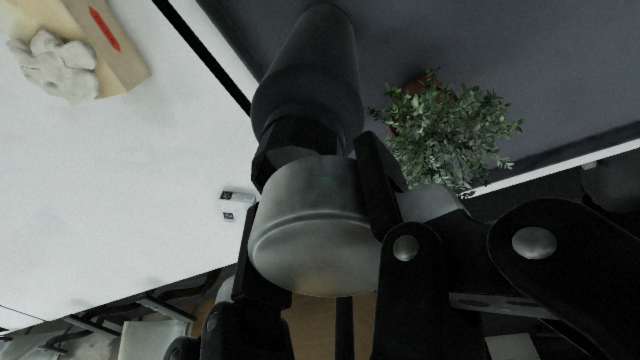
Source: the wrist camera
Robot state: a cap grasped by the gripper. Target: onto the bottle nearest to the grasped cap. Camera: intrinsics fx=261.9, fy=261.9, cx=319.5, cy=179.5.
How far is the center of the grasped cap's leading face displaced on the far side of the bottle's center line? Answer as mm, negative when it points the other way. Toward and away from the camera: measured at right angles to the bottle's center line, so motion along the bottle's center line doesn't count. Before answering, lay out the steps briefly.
Leading end at (327, 207), bottle at (296, 180)
Gap along the axis ≈ 24.7 mm
Pushed straight on, it lands at (330, 166)
Its miss has a component of 18.6 px nearer to the camera
Scale that way ≈ 1.63 px/mm
Offset = 18.6 / 1.63 = 11.4 mm
Answer: -11.4
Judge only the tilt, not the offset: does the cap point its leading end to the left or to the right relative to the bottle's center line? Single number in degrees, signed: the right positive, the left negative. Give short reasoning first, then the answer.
Leading end at (327, 207)
20 mm back along its center line: (326, 254)
If it were straight, that would be at (325, 253)
The difference has a component of 1.5 px to the right
At about 3.1 px/mm, that's 1.5 / 3.1 = 0.5 mm
Its tail end leans asin(0.5 / 20) = 1° that way, so its leading end points to the left
Answer: -1
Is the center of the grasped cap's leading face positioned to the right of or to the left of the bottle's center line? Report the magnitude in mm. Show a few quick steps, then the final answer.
Leading end at (327, 207), bottle at (296, 180)
Gap along the axis ≈ 24.7 mm
Pushed straight on, it lands at (330, 166)
Its miss has a component of 32.0 px to the right
Scale that way ≈ 2.17 px/mm
Offset = 32.0 / 2.17 = 14.7 mm
Answer: 14.7 mm right
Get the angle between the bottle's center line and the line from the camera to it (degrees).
43
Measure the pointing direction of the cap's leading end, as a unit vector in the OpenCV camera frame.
[0.05, -0.68, 0.73]
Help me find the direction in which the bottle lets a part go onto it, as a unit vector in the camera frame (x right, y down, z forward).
[0.07, -0.67, 0.74]
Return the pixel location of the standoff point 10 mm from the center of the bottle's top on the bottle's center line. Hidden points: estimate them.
(293, 195)
